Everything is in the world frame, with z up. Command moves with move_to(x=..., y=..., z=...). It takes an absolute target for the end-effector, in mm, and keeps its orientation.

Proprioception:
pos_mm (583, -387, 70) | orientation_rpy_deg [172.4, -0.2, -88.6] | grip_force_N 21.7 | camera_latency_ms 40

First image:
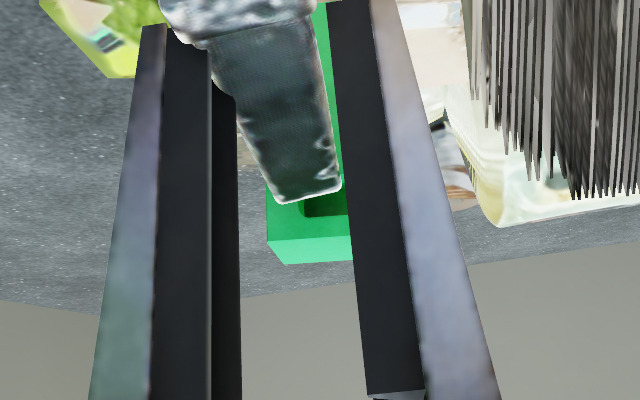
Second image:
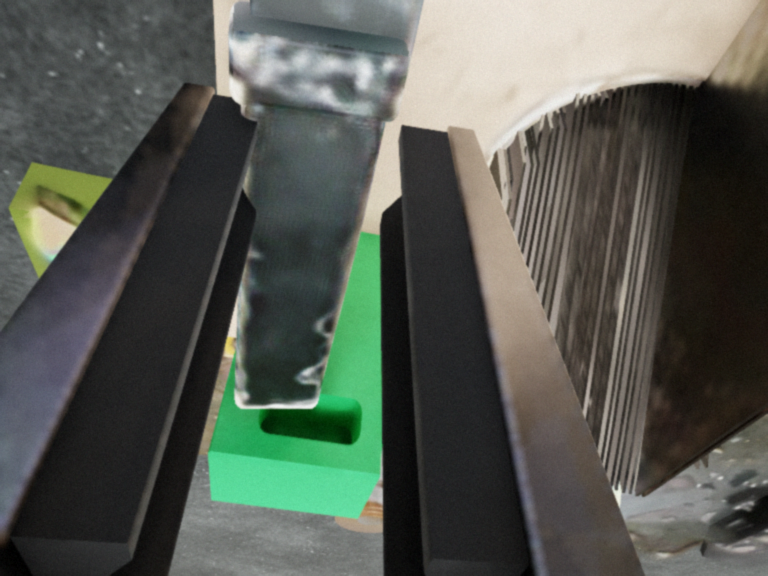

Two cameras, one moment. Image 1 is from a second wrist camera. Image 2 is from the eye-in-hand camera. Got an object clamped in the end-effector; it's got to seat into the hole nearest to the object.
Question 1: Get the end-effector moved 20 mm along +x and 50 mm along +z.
move_to(x=603, y=-387, z=120)
